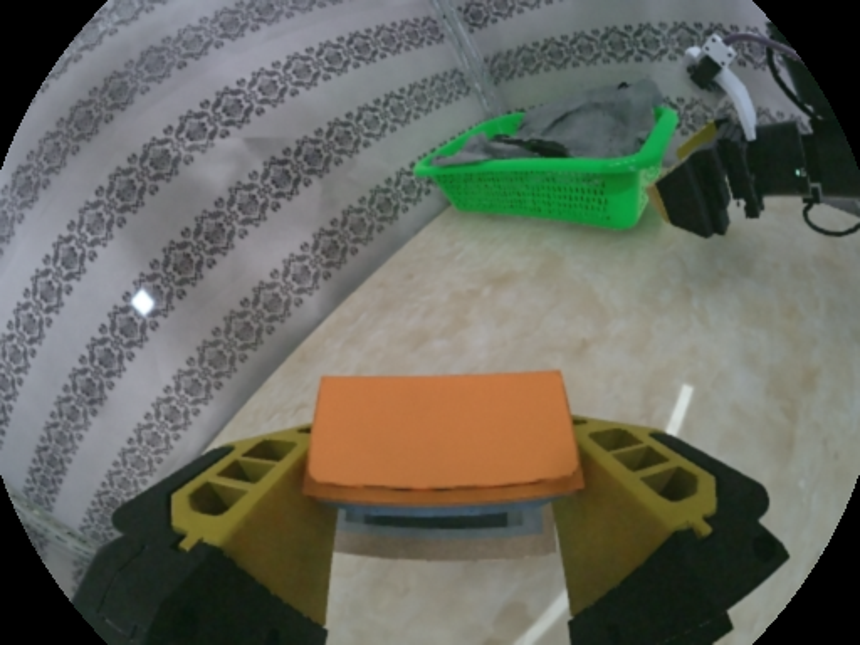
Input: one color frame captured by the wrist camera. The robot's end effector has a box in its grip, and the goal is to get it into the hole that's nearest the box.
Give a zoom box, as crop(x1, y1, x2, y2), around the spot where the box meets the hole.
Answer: crop(320, 290, 670, 640)
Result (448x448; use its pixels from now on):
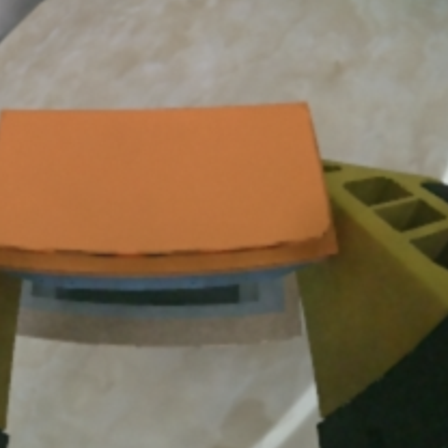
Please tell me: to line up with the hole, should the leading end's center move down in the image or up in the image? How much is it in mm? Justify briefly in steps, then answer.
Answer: Leading end at (156, 236), hole at (145, 248)
Gap along the axis ≈ 7.9 mm
Pushed straight in, it lands at (156, 240)
Its miss has a component of 7.2 px up in the image
Scale that way ≈ 3.12 px/mm
Offset = 7.2 / 3.12 = 2.3 mm
=> Down, 2.3 mm
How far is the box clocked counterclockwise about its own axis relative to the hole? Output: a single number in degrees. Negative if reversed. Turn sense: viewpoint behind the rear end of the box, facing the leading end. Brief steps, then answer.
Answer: Across its leading end, its midline runs from (47, 234) to (265, 228)
Matched to the hole, that would run from (47, 230) to (265, 232)
So it's rolled about 2° counterclockwise
=> +2
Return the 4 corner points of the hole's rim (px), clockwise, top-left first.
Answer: (43, 188), (252, 191), (259, 301), (30, 296)
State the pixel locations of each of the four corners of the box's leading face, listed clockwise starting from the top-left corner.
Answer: (51, 184), (258, 179), (270, 280), (43, 285)
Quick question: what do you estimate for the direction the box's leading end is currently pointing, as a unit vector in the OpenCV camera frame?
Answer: [0.04, 0.63, 0.78]
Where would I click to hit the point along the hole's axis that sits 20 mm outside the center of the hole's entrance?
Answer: (144, 236)
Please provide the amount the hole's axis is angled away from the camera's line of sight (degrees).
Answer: 9 degrees
